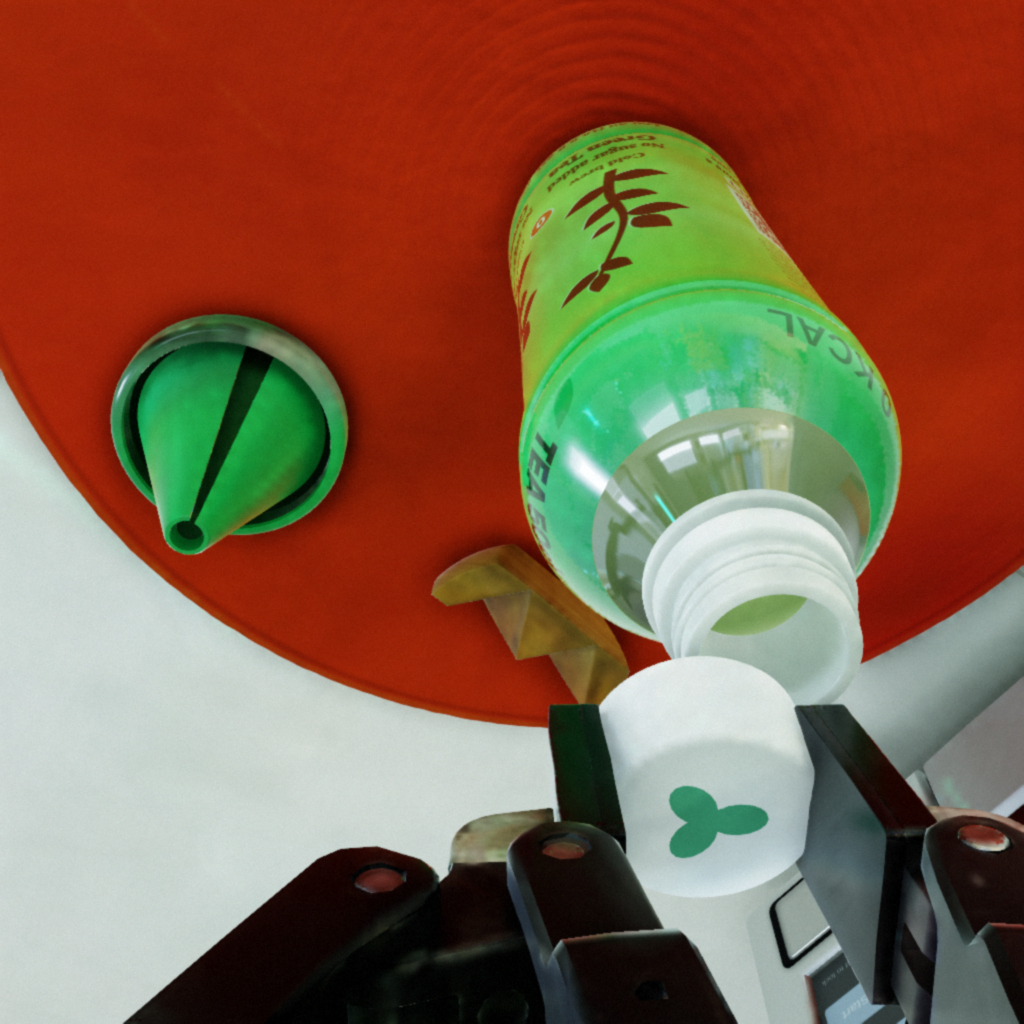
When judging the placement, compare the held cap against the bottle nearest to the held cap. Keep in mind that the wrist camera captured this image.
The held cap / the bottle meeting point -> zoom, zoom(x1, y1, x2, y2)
zoom(390, 410, 1000, 1020)
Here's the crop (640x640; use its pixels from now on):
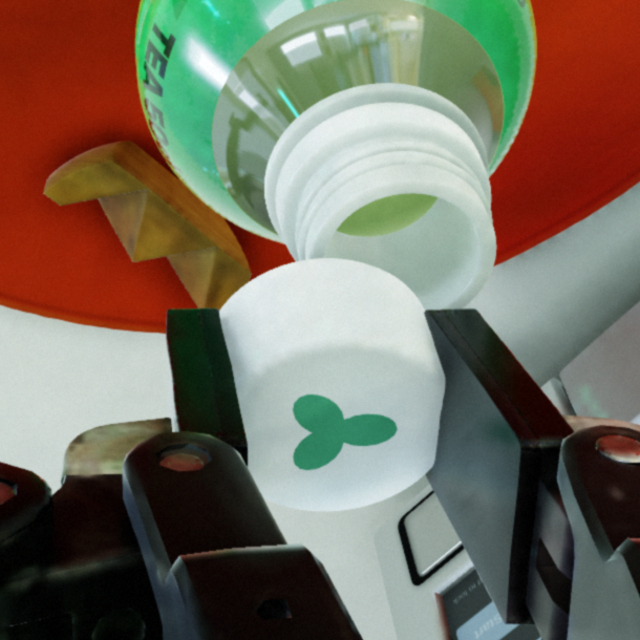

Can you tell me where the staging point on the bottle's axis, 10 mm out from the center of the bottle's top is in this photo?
(418, 307)

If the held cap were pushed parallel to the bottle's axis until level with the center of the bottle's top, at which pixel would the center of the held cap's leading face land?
(312, 327)

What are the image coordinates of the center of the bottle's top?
(402, 260)

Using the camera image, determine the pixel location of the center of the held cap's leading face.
(316, 344)

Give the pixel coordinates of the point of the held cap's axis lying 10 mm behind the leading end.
(328, 396)

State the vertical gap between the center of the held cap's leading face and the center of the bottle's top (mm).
3.6

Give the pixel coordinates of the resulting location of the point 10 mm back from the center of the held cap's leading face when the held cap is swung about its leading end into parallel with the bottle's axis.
(328, 395)

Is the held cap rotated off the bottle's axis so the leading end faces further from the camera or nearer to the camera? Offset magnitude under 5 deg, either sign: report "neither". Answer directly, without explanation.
neither

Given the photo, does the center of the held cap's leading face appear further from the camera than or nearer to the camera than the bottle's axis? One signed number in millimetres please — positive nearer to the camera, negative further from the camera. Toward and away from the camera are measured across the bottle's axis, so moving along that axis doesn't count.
-7.3

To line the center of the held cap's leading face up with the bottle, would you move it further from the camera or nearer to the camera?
Nearer
